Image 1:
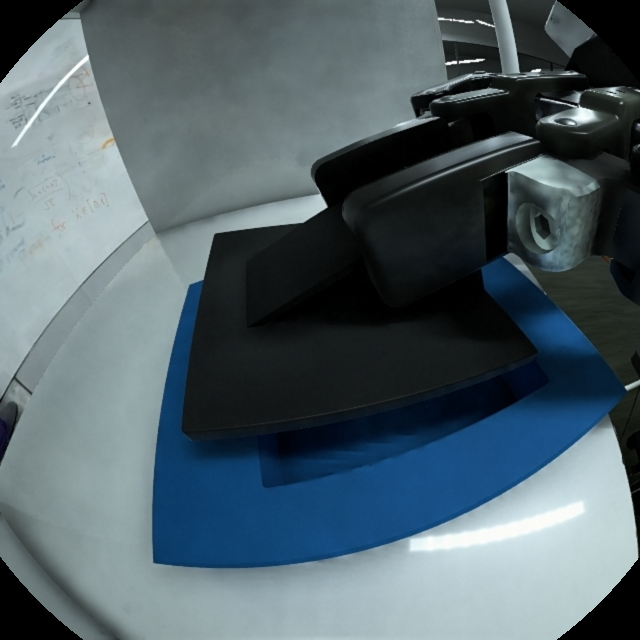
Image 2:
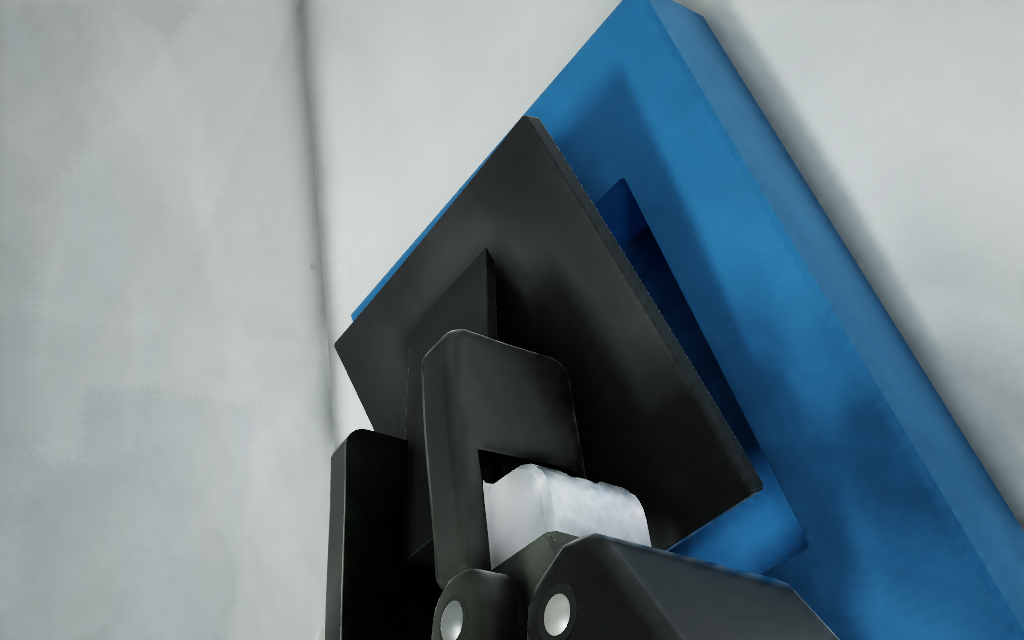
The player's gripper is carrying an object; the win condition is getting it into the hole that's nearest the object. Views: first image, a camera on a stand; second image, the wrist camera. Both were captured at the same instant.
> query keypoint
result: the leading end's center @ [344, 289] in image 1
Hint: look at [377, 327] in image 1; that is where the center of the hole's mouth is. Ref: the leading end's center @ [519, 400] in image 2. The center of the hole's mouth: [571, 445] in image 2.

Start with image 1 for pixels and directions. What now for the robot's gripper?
Tilt the object's back end 10 degrees to the left, pivoting on its leading end. Move the object 7.2 mm to the right and 1.9 mm toward the viewer. Then push it straight in.
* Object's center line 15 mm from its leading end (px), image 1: [347, 232]
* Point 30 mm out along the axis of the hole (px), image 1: [369, 222]
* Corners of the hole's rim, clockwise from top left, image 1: [250, 290], [428, 243], [550, 381], [262, 488]
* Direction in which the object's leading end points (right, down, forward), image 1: [0.00, 0.72, 0.69]
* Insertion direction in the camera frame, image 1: [0.18, 0.71, 0.68]
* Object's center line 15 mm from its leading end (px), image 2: [453, 411]
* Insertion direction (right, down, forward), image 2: [0.74, 0.10, 0.66]
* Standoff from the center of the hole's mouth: 12.5 mm
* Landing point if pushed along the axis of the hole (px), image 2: [570, 403]
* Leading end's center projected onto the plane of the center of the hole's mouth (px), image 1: [350, 325]
